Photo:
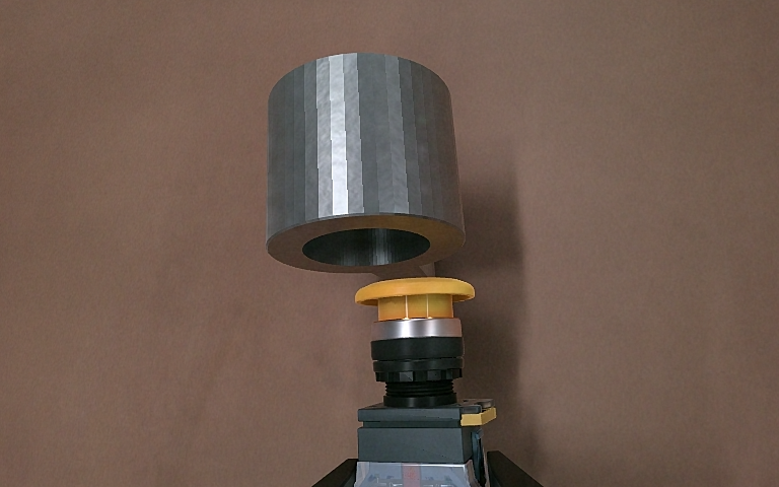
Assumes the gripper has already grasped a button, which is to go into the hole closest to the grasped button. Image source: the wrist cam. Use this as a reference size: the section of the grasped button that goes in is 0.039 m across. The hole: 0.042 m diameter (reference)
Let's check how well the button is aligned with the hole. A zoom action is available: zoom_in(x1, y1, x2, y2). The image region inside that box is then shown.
zoom_in(240, 127, 600, 487)
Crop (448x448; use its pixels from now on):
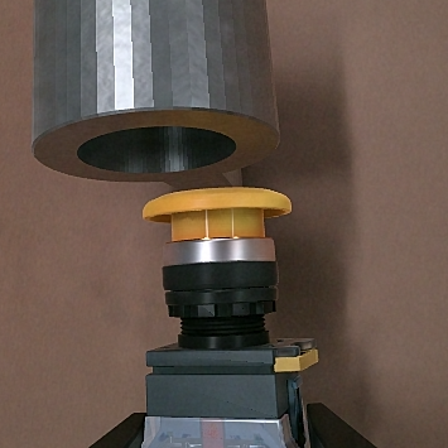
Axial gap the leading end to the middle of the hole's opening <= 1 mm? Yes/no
No
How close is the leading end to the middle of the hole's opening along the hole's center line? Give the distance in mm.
10.9 mm
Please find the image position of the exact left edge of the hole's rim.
(78, 157)
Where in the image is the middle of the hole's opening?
(157, 152)
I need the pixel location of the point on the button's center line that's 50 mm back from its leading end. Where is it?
(227, 391)
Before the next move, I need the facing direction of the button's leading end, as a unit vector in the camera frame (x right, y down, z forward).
[-0.05, -0.98, 0.21]
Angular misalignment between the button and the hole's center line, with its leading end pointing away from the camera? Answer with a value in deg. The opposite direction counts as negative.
-5
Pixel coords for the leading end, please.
(216, 192)
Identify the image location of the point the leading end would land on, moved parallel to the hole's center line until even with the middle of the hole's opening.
(213, 153)
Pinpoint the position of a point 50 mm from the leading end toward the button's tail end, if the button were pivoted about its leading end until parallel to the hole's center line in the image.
(230, 392)
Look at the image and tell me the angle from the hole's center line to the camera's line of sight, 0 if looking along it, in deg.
73 deg
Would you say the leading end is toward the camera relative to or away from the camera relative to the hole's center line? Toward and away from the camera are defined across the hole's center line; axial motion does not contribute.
Away
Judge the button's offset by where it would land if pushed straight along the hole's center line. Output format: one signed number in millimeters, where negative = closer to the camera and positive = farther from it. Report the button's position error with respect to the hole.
4.1
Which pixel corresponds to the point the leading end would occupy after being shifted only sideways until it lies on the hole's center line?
(158, 192)
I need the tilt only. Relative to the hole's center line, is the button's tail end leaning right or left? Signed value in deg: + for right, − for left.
-1
